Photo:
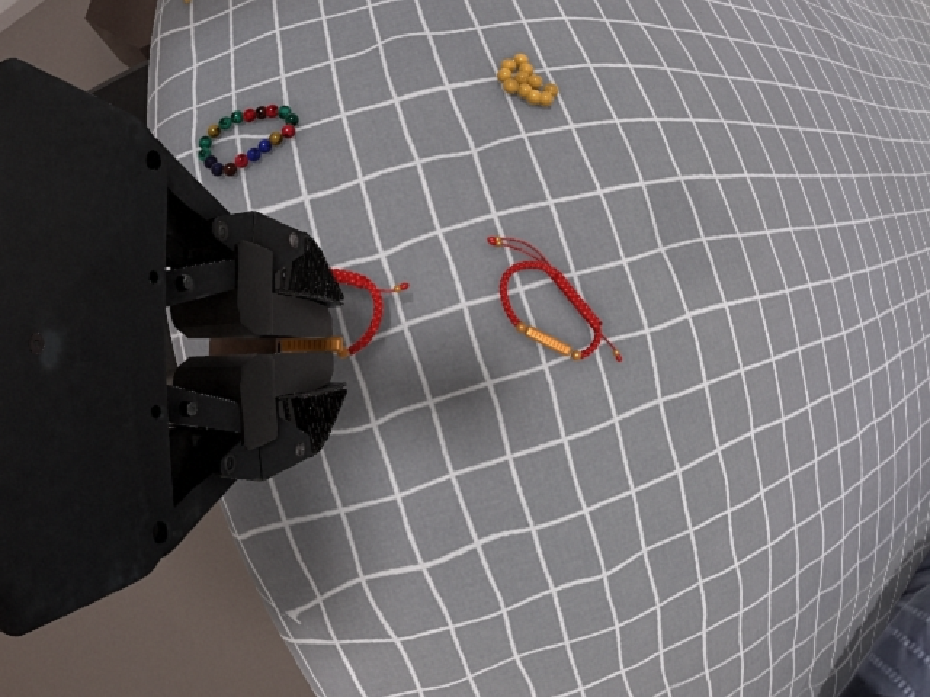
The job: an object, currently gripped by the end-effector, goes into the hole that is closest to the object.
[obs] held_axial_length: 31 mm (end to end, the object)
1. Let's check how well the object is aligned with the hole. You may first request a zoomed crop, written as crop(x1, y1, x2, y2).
crop(230, 250, 380, 400)
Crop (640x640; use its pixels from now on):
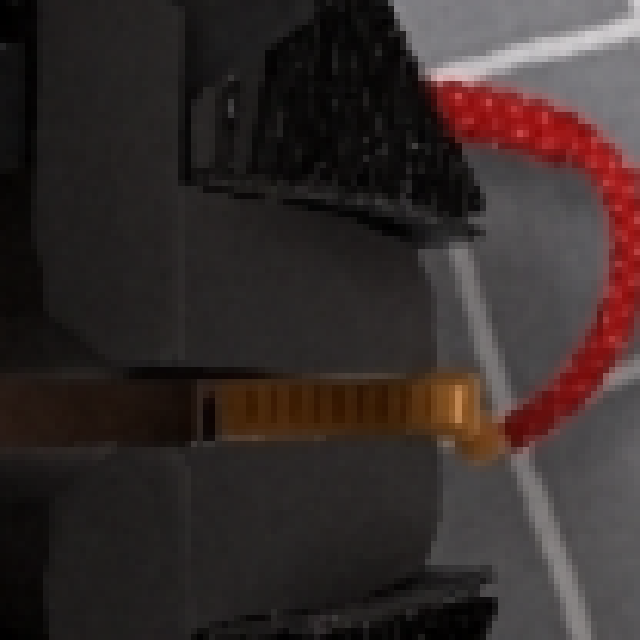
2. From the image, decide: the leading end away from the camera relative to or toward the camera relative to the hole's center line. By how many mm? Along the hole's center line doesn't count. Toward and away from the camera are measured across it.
Can't tell exactly from this view: probably between 9 mm toward and 2 mm away. I'd look again from closer, or from another side.
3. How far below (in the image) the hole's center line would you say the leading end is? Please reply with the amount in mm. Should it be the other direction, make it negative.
-3
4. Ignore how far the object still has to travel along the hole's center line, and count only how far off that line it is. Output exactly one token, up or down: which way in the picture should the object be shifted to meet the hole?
down
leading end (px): (223, 406)
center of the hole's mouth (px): (210, 431)
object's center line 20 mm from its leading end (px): (387, 405)
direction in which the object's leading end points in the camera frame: [-1.00, 0.00, 0.07]
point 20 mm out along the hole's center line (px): (384, 430)
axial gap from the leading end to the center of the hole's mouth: 2 mm
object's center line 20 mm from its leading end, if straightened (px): (397, 406)
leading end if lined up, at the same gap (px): (223, 431)
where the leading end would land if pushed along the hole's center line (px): (210, 406)
